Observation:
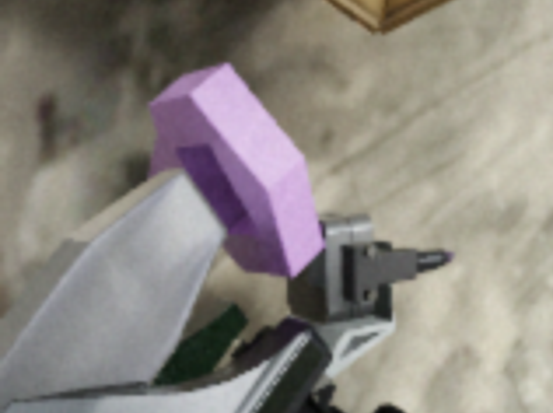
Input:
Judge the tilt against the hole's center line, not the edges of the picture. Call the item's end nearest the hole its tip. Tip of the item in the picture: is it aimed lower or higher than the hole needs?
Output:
higher

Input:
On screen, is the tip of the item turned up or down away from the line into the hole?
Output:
up

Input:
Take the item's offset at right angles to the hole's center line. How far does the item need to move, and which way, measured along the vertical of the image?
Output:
3 mm toward the bottom

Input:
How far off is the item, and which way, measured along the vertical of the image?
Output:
3 mm toward the top

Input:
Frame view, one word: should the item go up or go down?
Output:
down
